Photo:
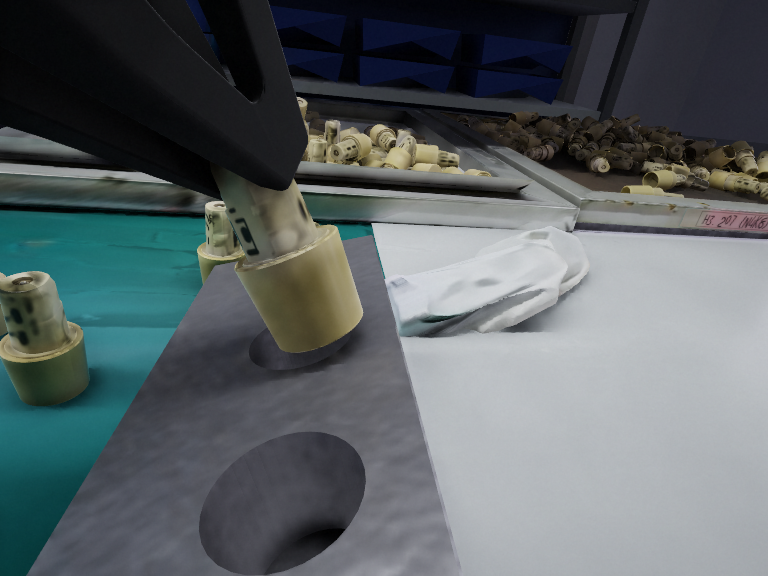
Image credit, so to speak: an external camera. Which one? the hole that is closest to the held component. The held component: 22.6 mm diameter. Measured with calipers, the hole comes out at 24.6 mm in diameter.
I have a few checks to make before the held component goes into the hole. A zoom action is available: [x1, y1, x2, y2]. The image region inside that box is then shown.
[210, 150, 490, 430]
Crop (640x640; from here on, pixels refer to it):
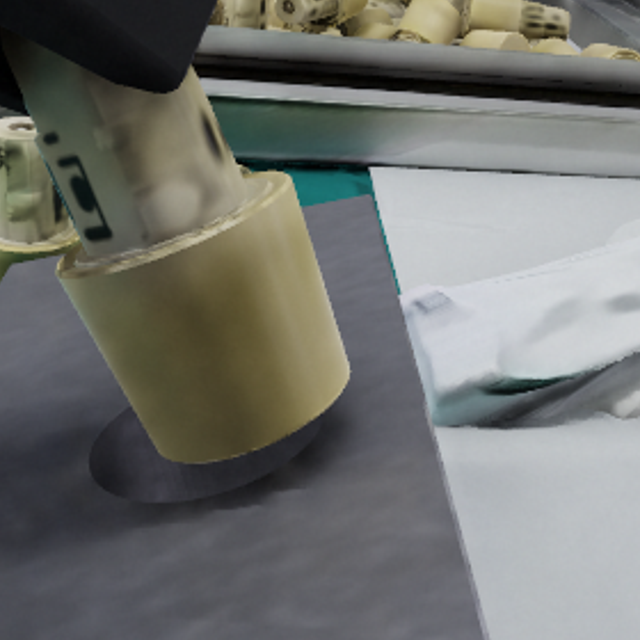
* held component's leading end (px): (254, 406)
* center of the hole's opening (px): (208, 428)
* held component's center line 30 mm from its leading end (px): (124, 107)
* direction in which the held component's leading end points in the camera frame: [0.32, 0.88, 0.34]
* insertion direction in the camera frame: [0.17, 0.89, 0.43]
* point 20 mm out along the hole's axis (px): (155, 246)
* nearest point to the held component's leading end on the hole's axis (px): (198, 393)
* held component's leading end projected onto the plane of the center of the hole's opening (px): (264, 442)
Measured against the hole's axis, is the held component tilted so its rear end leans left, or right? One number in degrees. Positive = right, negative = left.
-8
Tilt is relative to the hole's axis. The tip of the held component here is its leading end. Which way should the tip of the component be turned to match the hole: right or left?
Left
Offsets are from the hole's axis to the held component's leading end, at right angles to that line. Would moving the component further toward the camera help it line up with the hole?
No
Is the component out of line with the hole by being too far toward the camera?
Yes
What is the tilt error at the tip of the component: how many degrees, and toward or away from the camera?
7° toward the camera
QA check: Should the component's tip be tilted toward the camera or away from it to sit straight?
The tip should be tilted 7° away from the camera.
